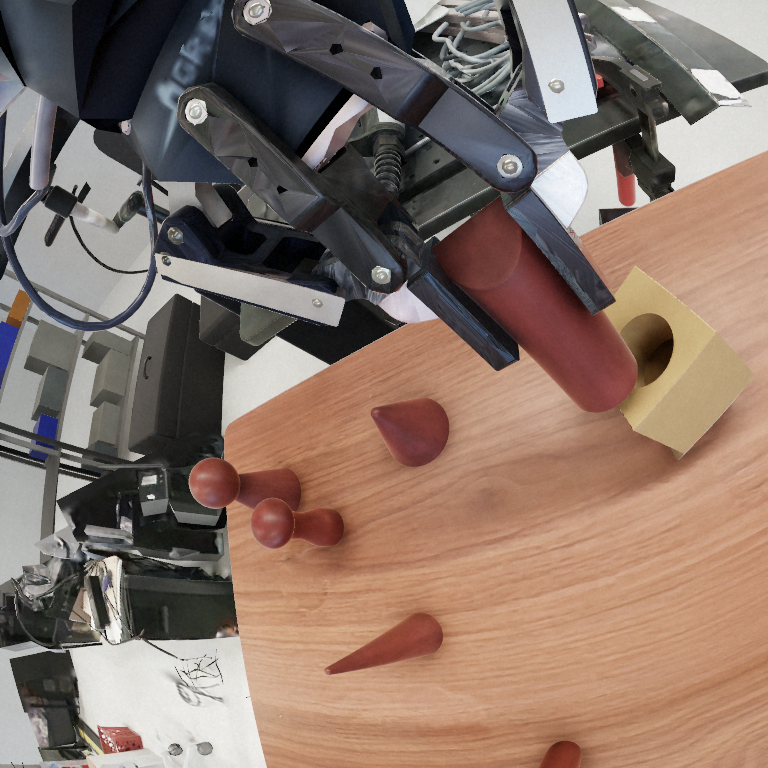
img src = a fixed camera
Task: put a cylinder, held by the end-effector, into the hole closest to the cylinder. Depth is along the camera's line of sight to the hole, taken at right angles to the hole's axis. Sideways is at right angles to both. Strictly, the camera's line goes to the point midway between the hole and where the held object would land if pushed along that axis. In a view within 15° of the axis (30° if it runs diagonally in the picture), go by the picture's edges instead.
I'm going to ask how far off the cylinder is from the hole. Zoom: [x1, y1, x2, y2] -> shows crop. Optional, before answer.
[280, 180, 680, 580]
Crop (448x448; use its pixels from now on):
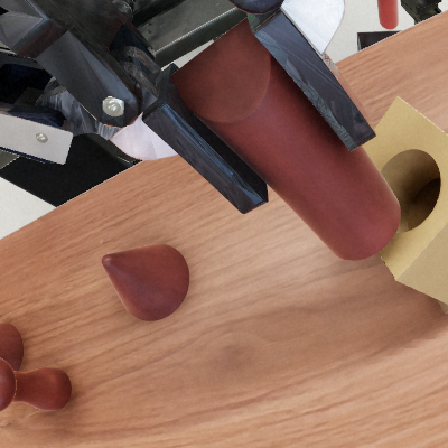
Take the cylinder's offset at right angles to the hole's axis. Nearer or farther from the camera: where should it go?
nearer
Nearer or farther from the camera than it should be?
farther
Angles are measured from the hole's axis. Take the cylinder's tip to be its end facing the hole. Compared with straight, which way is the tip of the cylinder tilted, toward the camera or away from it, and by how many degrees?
Away from the camera, 4.0°
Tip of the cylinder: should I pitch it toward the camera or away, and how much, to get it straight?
Toward, 4.0°
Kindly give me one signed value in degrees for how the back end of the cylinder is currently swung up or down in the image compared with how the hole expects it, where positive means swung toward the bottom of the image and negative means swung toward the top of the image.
-16.3°
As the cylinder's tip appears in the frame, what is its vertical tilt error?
Tip tilted down
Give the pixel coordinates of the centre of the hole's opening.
(404, 190)
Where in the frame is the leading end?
(362, 222)
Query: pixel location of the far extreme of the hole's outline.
(377, 175)
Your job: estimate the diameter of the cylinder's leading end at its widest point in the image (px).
84 px
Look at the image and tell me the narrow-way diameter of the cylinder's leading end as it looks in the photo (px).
64 px
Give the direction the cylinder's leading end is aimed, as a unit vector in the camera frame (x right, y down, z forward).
[0.75, 0.51, 0.43]
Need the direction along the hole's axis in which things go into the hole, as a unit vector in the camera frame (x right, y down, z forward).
[0.91, 0.30, 0.29]
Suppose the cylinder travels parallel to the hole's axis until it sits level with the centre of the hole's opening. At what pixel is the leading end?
(375, 229)
